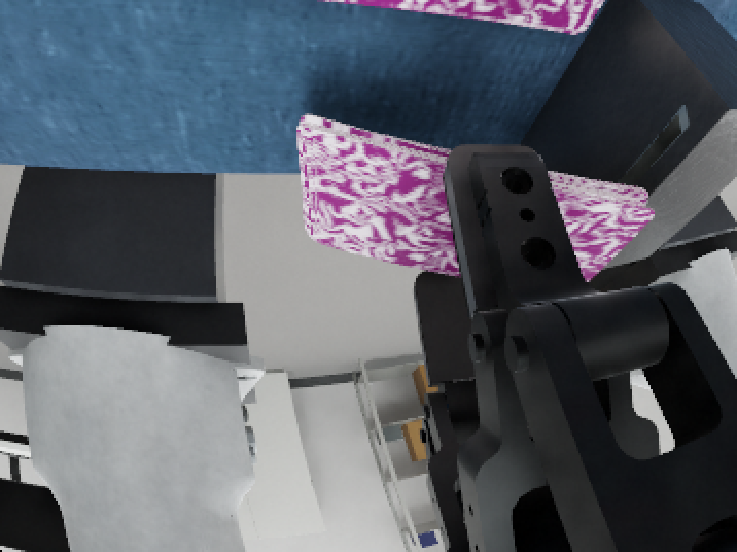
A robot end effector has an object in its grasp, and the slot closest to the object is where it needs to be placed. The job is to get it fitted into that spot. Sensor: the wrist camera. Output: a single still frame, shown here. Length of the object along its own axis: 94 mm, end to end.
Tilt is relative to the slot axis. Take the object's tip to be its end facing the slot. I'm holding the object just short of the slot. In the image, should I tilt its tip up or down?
Up
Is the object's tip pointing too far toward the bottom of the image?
Yes
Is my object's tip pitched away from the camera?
No.
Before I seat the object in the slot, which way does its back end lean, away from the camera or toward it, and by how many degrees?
Away from the camera, by 17.8 degrees.
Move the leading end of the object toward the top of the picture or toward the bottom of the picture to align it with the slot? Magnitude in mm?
Up, 19 mm
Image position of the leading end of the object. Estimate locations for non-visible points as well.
[614, 254]
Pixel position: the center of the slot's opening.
[622, 188]
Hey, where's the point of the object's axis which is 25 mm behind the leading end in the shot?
[535, 241]
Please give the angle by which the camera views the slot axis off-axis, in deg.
45.6°
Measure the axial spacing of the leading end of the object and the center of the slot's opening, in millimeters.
3 mm
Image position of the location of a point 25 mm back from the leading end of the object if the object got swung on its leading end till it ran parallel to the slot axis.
[546, 268]
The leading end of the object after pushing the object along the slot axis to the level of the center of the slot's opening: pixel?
[622, 252]
